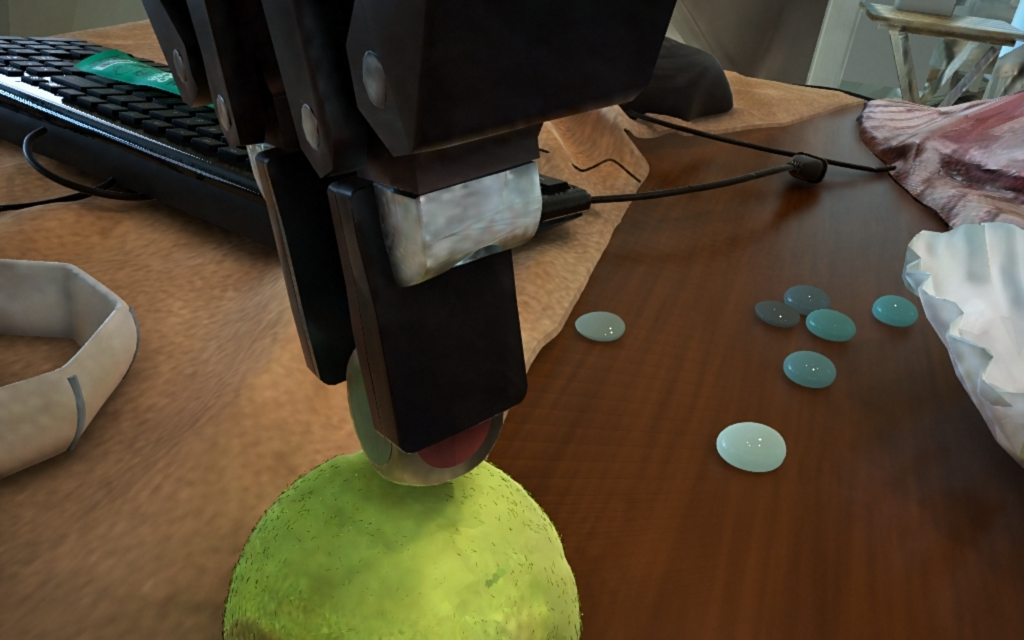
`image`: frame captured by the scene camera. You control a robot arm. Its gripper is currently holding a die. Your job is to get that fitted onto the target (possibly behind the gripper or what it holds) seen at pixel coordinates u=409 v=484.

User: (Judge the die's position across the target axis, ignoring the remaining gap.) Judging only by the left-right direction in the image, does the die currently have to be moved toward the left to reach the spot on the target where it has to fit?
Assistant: Yes
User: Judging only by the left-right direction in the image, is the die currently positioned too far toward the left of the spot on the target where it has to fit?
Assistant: No
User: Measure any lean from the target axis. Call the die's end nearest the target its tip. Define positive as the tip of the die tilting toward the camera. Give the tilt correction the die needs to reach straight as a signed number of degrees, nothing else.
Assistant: -8
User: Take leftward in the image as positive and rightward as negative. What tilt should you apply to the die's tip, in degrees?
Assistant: 7°
